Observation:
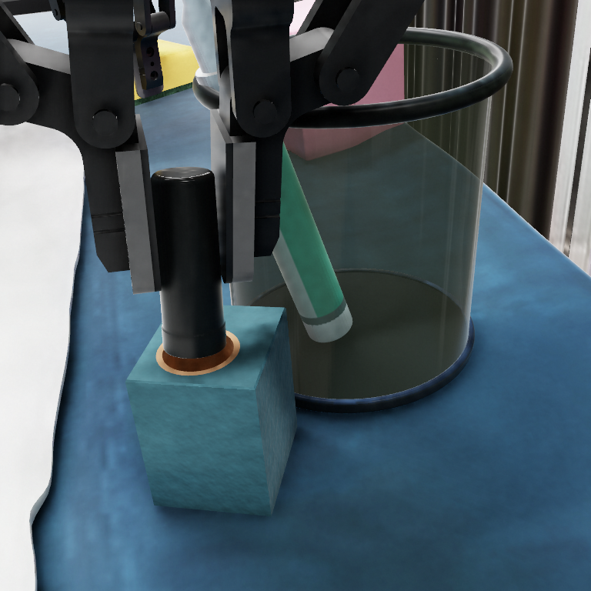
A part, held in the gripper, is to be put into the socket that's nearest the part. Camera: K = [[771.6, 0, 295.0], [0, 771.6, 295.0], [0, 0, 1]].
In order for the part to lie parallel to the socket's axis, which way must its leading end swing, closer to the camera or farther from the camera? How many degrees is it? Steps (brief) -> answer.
If it were straight, the part would be seen about 57° from end-on
It's seen about 66° from end-on
Its upper end leans 66 - 57 = 9° farther from the camera, so its leading end points closer to the camera
Final answer: farther, 9°
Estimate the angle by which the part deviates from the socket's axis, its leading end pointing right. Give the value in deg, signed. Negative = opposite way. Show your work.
Leading end at (195, 345)
30 mm back along its center line: (186, 231)
If it were straight, that would be at (177, 239)
The difference has a component of 11.0 px right
At about 4.26 px/mm, that's 11.0 / 4.26 = 2.6 mm
Its upper end leans asin(2.6 / 30) = 5° that way, so its leading end points left
Final answer: -5
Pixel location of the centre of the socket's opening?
(198, 350)
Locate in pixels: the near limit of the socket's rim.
(201, 370)
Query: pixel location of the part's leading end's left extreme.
(163, 348)
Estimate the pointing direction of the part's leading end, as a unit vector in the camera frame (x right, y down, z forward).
[0.02, 0.93, 0.36]
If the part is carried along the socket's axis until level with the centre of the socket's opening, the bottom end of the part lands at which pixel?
(196, 350)
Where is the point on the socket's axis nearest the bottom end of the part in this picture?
(197, 345)
